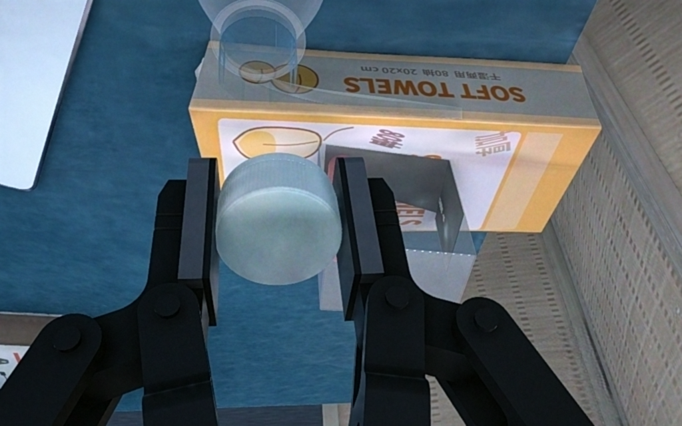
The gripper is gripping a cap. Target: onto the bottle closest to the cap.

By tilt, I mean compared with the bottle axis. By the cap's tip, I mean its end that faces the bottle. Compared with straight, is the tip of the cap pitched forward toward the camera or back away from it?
The tip is pitched back away from the camera.

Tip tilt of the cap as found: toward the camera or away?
As found, the tip is tilted 14° away from the camera.

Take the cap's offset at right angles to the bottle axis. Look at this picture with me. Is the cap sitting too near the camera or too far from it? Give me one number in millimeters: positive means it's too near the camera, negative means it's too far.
-2.9 mm

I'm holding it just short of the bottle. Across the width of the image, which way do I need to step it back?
To the left.

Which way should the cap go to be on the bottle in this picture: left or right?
left
